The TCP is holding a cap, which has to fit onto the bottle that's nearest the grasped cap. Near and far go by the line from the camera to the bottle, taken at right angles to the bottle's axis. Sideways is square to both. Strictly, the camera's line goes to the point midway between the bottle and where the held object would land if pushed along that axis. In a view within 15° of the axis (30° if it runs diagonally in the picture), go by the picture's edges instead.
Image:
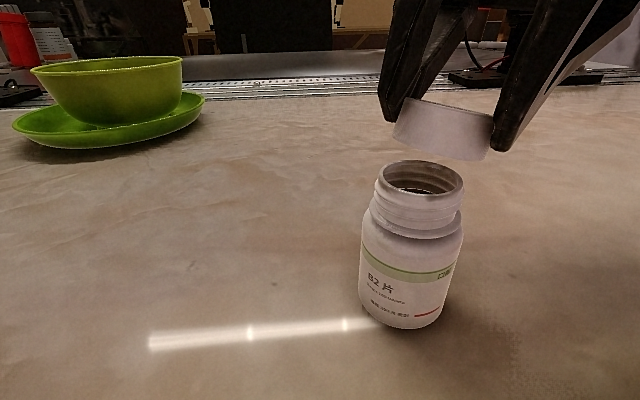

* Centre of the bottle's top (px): (419, 175)
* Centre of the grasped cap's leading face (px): (435, 146)
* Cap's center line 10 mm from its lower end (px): (448, 111)
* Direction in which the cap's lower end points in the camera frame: [-0.19, 0.90, 0.40]
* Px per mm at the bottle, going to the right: 3.9
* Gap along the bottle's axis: 4.6 mm
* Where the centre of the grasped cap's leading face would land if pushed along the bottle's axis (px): (432, 161)
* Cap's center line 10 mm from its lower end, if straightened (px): (442, 111)
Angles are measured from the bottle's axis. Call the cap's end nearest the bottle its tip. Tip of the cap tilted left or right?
Left
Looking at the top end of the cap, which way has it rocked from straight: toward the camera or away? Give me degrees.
Away from the camera, 12°
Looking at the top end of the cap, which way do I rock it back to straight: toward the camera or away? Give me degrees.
Toward the camera, 12°
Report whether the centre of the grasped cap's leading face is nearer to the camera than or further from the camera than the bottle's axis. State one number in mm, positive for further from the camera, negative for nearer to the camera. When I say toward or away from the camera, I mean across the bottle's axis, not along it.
10.7
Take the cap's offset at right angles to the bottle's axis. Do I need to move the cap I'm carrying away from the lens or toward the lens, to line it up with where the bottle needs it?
I need to move it toward the lens.
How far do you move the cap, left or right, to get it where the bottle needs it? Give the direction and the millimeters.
2.8 mm left
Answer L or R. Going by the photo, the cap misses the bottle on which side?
R
